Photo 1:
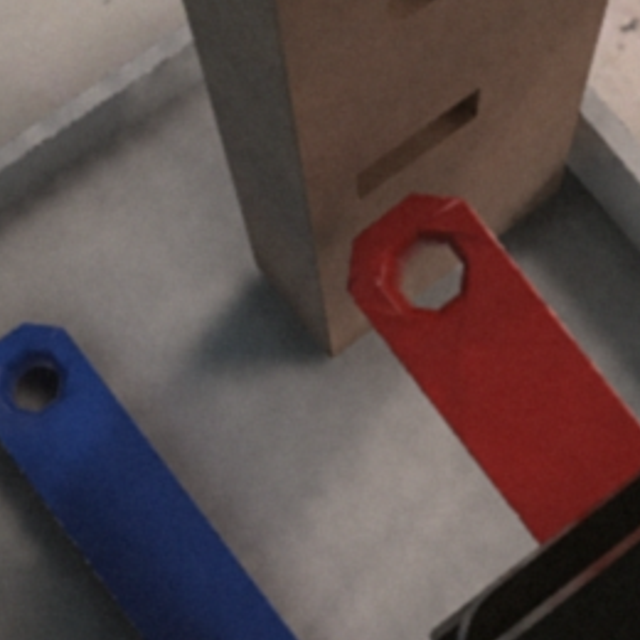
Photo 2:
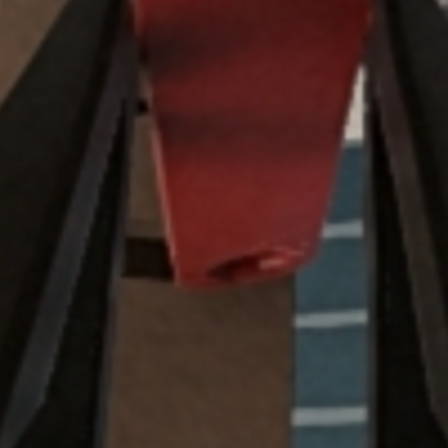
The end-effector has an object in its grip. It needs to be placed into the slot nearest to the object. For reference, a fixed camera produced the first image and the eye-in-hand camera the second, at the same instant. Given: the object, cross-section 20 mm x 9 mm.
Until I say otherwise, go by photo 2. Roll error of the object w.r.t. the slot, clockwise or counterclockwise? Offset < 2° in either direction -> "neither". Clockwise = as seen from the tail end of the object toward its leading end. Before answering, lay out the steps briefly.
Across its leading end, its midline runs from (197, 266) to (283, 248)
Matched to the slot, that would run from (196, 256) to (285, 258)
So it's rolled about 15° counterclockwise
Answer: Counterclockwise
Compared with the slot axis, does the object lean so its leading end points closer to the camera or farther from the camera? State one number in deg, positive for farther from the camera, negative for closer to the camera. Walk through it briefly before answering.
If it were straight, the object would be seen about 15° from end-on
It's seen about 17° from end-on
Its tail end leans 17 - 15 = 2° farther from the camera, so its leading end points closer to the camera
Answer: -2
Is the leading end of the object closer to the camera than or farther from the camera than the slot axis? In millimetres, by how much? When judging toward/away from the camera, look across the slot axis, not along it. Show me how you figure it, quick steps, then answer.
Photo 2: leading end at (240, 257), slot at (171, 250)
Photo 1: leading end at (388, 220), slot at (418, 144)
Let g be the gap along the axis, d the offset away from photo 2's camera, and s the offset to the right in photo 2
s ≈ 10.1 mm
In photo 2 it looks -3.5 mm out along the axis: 0.27 g + 0.96 d - 0.1 s = -3.5
In photo 1 it looks 5.3 mm out along the axis: 0.96 g + 0.28 d - 0.02 s = 5.3
Solving: g = 7.1 mm, d = -4.6 mm
Answer: 4.6 mm closer
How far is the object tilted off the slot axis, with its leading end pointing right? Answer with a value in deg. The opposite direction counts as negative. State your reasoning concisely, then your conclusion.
Leading end at (240, 257)
50 mm back along its center line: (244, 136)
If it were straight, that would be at (235, 148)
The difference has a component of 11.0 px right
At about 9.07 px/mm, that's 11.0 / 9.07 = 1.2 mm
Its tail end leans asin(1.2 / 50) = 1° that way, so its leading end points left
Answer: -1
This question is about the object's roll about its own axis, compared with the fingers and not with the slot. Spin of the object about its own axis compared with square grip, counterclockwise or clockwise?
Counterclockwise
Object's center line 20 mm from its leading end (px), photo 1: (476, 334)
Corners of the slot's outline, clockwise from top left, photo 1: (356, 175), (480, 87), (476, 116), (358, 201)
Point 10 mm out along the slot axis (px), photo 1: (462, 197)
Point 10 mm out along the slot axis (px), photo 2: (167, 234)
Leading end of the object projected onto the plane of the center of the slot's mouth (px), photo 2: (241, 268)
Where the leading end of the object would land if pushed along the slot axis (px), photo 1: (356, 182)
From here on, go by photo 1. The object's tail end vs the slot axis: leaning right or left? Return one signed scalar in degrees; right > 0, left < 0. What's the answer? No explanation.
-1
